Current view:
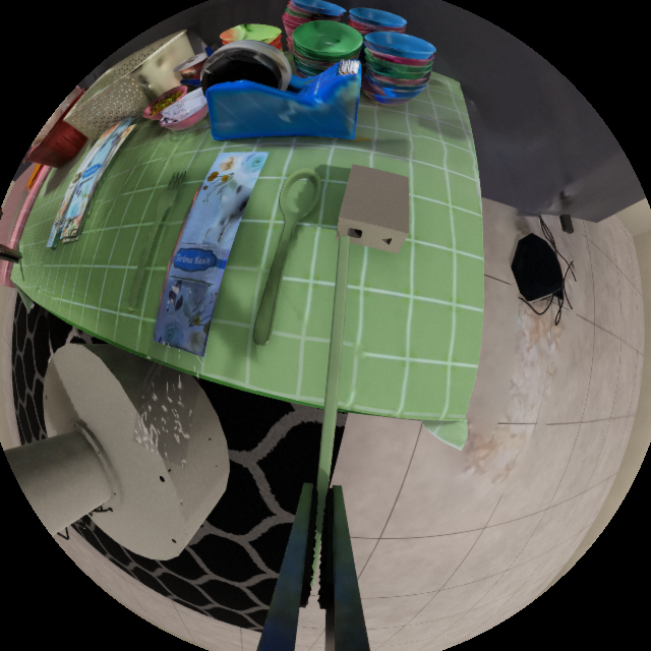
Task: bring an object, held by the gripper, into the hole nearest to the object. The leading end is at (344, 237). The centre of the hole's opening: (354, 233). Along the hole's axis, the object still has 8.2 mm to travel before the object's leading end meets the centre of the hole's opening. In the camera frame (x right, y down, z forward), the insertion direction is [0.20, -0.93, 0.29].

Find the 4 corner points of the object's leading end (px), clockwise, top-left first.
(339, 234), (350, 234), (350, 241), (339, 240)
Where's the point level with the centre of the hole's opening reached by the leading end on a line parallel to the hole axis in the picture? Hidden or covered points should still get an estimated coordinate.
(346, 228)
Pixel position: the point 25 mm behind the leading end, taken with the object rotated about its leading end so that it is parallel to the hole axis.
(337, 272)
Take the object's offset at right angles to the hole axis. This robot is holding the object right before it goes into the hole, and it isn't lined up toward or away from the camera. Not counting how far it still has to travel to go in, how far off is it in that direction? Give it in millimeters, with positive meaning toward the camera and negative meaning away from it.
+3 mm
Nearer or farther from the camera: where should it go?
farther
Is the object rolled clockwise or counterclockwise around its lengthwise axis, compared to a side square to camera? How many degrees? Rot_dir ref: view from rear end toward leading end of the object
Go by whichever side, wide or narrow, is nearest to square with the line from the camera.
Can't tell exactly from this view: probably between 14.0 degrees clockwise and 22.0 degrees counterclockwise. A closer look or another angle would help.
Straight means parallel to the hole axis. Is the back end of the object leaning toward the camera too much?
Yes
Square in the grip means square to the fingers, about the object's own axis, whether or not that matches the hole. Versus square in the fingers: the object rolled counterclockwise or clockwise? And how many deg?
Hard to tell from this view: probably between 21.0 degrees clockwise and 15.0 degrees counterclockwise. I'd look again from closer, or from another side.
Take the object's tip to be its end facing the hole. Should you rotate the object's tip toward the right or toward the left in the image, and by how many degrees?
Toward the right, 6.1°
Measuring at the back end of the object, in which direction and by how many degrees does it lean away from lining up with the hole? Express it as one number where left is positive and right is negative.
-6.1°
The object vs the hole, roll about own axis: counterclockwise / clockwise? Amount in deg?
Can't tell exactly from this view: probably between 4.0 degrees clockwise and 31.0 degrees counterclockwise. A closer look or another angle would help.
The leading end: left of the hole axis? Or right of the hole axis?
left
